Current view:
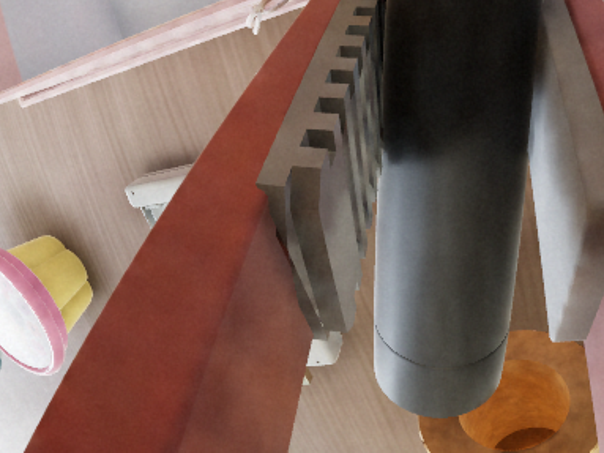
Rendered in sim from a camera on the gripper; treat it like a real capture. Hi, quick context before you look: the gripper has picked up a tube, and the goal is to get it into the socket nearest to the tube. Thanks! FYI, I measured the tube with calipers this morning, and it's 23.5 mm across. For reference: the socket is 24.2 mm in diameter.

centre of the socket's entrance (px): (513, 403)
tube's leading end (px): (438, 367)
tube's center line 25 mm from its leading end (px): (444, 286)
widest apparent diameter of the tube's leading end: 127 px
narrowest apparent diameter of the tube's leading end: 99 px
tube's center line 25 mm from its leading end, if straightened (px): (403, 285)
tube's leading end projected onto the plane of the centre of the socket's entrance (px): (461, 418)
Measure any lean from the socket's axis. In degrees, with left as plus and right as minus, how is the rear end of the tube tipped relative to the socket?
-14°
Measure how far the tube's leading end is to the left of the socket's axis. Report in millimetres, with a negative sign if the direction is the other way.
11.5
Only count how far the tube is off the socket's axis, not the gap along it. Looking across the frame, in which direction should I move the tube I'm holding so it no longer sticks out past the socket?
To the right.
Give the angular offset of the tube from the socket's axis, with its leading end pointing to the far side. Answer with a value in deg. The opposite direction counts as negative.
5
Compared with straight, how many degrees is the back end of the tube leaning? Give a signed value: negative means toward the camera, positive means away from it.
-5°
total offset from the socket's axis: 11.5 mm
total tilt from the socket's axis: 15°
